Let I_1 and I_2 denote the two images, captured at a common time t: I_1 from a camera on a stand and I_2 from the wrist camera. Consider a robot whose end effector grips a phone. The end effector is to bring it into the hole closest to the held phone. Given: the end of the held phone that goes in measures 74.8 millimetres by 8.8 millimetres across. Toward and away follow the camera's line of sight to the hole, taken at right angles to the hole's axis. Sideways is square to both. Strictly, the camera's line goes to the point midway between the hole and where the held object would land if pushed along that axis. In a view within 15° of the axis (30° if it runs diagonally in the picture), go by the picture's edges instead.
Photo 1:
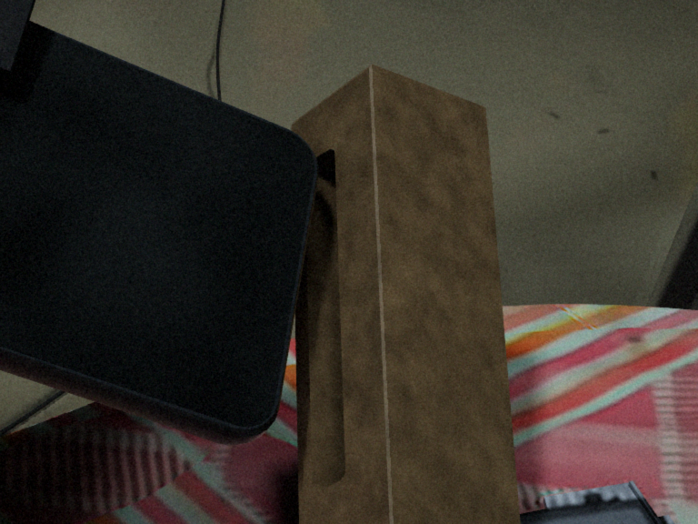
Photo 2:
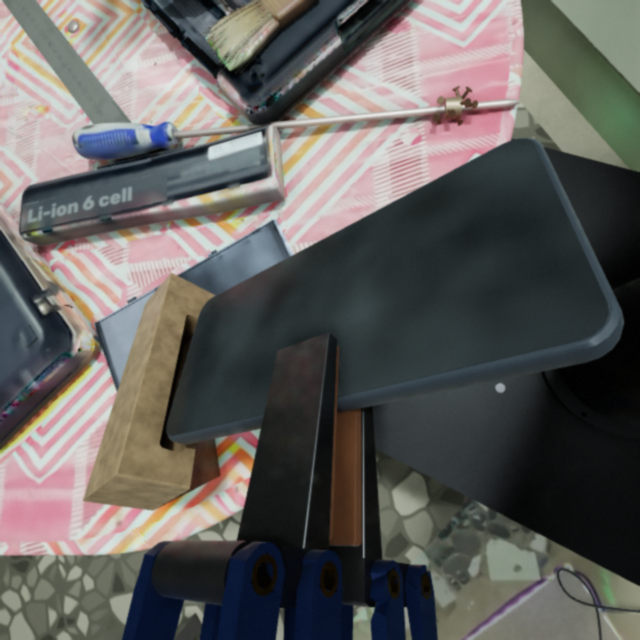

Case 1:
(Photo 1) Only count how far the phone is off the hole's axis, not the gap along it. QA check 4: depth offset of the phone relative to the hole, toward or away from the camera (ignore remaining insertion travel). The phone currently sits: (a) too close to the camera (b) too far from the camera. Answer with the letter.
a
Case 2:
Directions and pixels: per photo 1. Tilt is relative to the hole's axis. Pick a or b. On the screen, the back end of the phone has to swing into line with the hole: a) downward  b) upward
a
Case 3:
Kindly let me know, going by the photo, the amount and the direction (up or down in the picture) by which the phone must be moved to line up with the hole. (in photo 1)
Down, 2.4 mm
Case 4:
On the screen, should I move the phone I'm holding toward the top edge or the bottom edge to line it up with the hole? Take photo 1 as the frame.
bottom
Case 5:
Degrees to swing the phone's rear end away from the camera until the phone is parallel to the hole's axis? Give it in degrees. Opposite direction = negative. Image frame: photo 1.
-13
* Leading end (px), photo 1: (295, 293)
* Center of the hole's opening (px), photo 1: (323, 312)
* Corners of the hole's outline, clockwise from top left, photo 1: (304, 165), (334, 144), (345, 479), (312, 493)
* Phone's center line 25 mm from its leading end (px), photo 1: (187, 253)
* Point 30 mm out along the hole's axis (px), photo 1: (205, 282)
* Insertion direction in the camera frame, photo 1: [0.80, 0.23, 0.55]
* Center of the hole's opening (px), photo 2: (185, 374)
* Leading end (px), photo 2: (190, 367)
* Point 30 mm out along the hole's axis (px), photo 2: (218, 345)
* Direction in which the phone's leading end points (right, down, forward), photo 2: [-0.79, 0.30, 0.53]
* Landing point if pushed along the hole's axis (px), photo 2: (180, 375)
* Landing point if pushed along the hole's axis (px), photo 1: (330, 302)
